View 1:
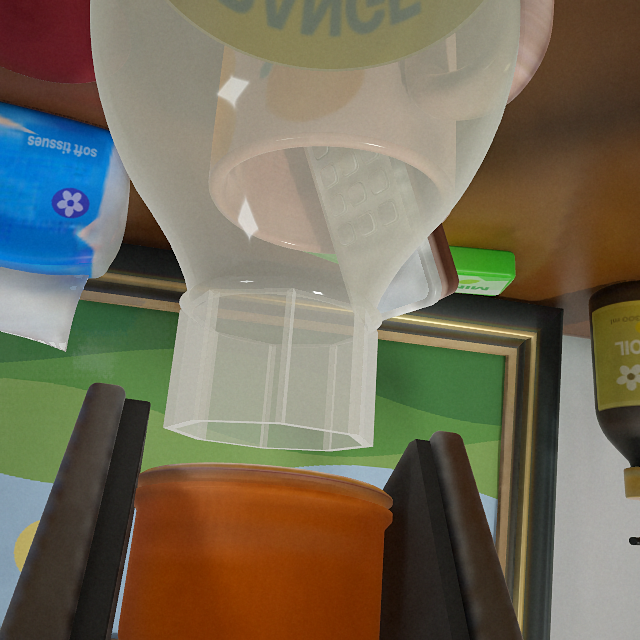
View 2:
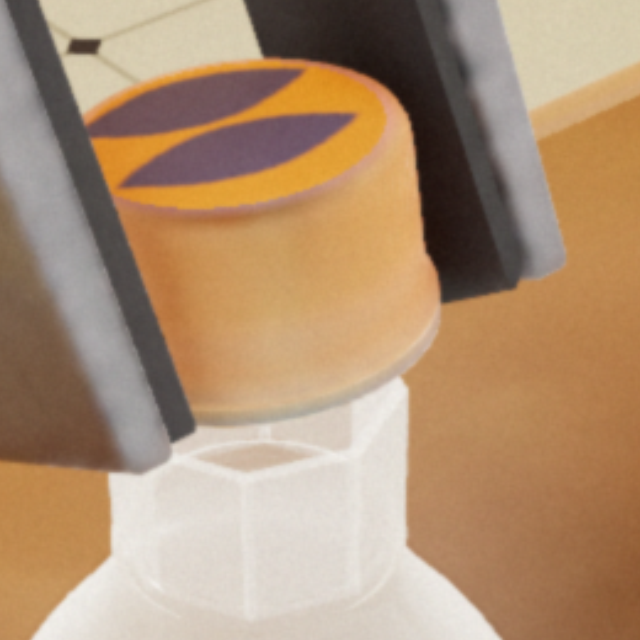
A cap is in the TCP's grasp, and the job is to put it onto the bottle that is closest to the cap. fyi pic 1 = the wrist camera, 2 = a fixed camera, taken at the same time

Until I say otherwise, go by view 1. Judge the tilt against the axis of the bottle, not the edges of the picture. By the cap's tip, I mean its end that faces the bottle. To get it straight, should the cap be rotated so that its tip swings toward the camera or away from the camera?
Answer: Toward the camera
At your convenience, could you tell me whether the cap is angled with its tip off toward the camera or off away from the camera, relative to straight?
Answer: Away
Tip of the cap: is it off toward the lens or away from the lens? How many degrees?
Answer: Away from the lens, 6°
